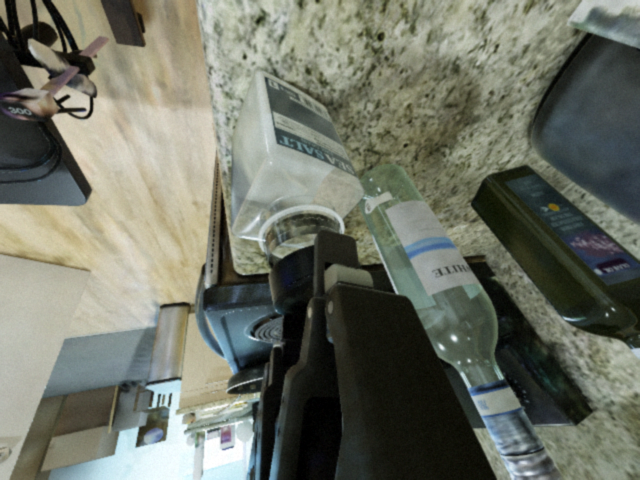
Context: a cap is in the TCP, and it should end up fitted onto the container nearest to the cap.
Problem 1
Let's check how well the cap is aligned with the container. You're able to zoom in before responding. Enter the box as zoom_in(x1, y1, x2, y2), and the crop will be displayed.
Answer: zoom_in(230, 170, 380, 320)
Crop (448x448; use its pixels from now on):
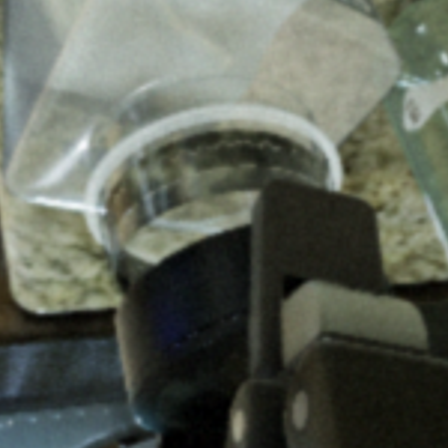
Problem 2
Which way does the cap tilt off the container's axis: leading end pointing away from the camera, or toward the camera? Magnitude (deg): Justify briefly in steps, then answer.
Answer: Leading end at (248, 294)
10 mm back along its center line: (262, 338)
If it were straight, that would be at (258, 338)
The difference has a component of 1.1 px away from the camera
At about 2.23 px/mm, that's 1.1 / 2.23 = 0.5 mm
Its rear end leans asin(0.5 / 10) = 3° that way, so its leading end points toward the camera
=> toward, 3 degrees
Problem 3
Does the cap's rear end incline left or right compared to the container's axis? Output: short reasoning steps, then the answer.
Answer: Leading end at (248, 294)
10 mm back along its center line: (262, 338)
If it were straight, that would be at (258, 338)
The difference has a component of 3.2 px right
At about 5.05 px/mm, that's 3.2 / 5.05 = 0.6 mm
Its rear end leans asin(0.6 / 10) = 3° that way, so its leading end points left
=> right
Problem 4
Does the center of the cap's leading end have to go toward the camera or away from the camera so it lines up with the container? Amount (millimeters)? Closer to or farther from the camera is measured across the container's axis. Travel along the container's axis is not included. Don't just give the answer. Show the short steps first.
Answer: Leading end at (248, 294), container at (230, 261)
Gap along the axis ≈ 5.3 mm
Pushed straight on, it lands at (244, 273)
Its miss has a component of 14.2 px away from the camera
Scale that way ≈ 2.54 px/mm
Offset = 14.2 / 2.54 = 5.6 mm
=> toward, 5.6 mm
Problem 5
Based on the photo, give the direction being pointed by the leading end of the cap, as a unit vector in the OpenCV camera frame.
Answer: [-0.27, -0.80, 0.54]
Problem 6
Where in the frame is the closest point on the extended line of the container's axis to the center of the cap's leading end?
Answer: (235, 283)
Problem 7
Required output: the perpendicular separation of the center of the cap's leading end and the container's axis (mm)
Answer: 6.0 mm
